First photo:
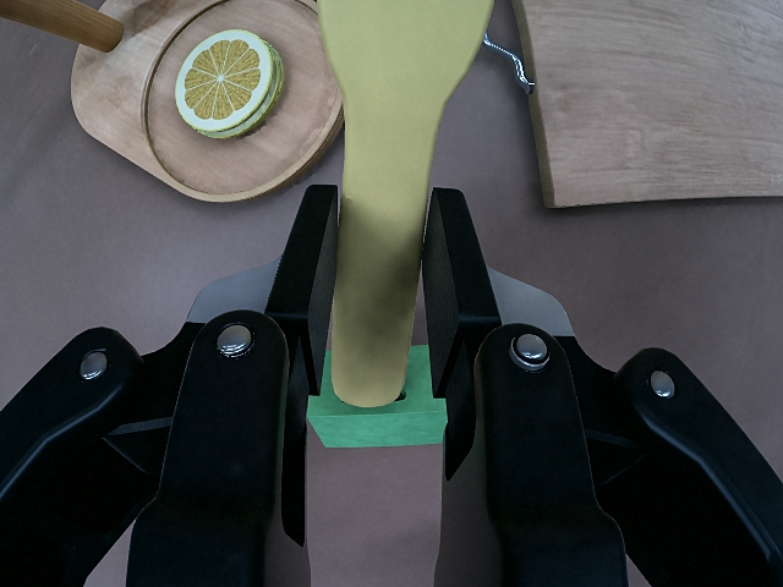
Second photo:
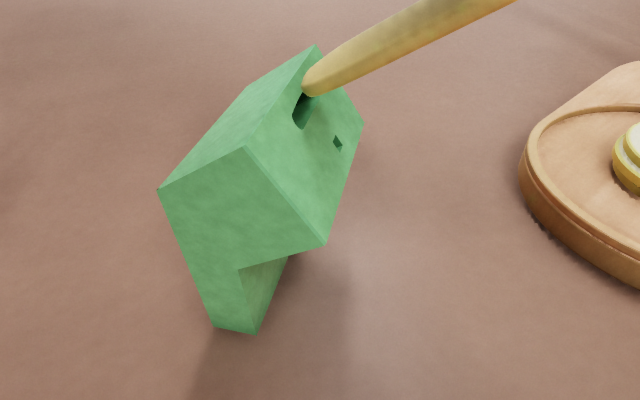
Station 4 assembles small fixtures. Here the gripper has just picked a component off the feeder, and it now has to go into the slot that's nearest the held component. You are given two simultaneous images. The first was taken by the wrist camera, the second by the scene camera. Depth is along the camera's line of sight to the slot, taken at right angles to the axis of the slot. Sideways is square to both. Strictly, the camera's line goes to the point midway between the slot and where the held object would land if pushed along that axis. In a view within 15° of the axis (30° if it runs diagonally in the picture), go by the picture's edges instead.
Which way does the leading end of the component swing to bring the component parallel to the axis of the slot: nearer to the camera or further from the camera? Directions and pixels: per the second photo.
nearer
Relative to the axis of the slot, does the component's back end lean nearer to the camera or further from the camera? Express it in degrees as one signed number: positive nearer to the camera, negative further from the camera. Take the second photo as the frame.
11.0
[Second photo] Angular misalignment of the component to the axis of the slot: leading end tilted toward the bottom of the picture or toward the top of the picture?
up
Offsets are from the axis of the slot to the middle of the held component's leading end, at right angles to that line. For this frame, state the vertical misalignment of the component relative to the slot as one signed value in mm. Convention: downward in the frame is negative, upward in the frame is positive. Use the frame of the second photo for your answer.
+5.0 mm
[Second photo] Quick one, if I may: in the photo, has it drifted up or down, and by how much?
Up, 5.0 mm
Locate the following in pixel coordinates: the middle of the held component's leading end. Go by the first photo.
x=366, y=404
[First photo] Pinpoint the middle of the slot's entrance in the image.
x=372, y=396
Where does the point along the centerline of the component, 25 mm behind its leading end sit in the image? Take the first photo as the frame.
x=369, y=367
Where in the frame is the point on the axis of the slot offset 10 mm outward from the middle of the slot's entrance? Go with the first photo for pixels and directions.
x=369, y=383
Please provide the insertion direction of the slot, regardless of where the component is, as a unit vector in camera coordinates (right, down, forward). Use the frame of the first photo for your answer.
[0.10, 0.71, 0.70]
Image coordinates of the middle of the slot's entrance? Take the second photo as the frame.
x=308, y=100
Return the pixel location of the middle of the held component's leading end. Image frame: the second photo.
x=308, y=79
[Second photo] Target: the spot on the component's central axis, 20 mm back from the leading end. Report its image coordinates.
x=367, y=47
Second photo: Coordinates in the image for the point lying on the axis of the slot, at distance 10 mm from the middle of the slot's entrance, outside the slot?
x=338, y=84
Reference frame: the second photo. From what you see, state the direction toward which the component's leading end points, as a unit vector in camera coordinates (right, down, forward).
[-0.73, 0.17, 0.66]
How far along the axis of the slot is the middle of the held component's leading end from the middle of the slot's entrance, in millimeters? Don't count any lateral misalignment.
2.5 mm
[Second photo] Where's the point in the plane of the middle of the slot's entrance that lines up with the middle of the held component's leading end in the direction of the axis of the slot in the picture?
x=301, y=83
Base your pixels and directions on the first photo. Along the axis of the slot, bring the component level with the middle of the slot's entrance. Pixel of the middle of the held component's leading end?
x=367, y=407
